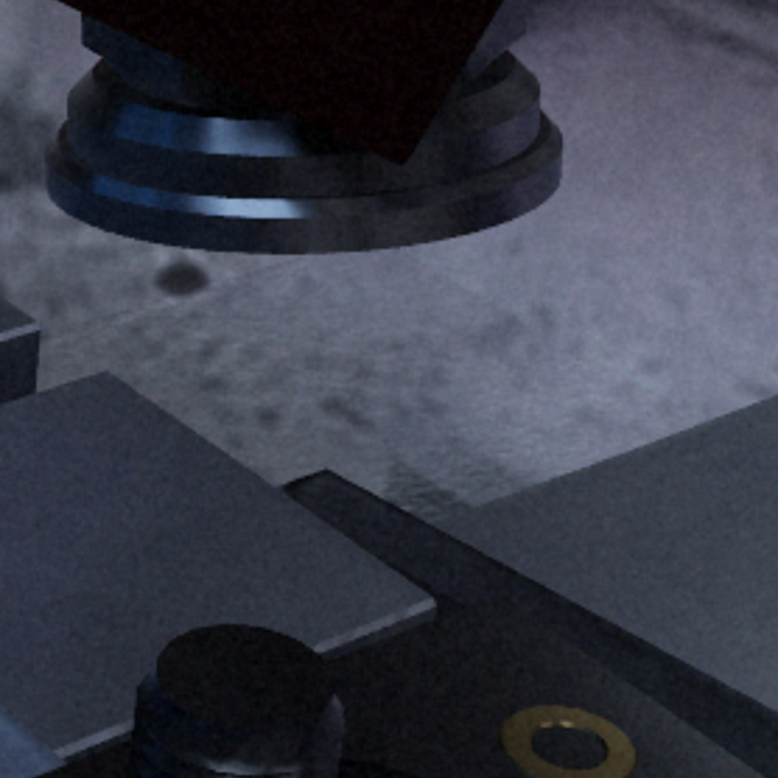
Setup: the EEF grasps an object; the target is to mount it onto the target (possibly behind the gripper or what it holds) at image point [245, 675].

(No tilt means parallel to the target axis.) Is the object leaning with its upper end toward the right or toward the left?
Its upper end is leaning toward the left.
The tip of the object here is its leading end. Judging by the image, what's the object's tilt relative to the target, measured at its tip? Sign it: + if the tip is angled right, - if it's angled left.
7°
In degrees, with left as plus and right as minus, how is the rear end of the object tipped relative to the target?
+7°
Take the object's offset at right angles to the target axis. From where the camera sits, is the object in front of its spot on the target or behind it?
behind
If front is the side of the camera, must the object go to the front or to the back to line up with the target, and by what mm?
To the front, 4 mm.
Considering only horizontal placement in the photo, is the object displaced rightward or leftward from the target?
It's displaced leftward.
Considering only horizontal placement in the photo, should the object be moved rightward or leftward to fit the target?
It should be moved rightward.
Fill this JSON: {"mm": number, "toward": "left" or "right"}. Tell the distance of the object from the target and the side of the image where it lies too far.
{"mm": 1, "toward": "left"}
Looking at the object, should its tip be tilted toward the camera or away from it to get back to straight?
away
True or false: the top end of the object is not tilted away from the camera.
False
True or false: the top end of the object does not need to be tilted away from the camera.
True
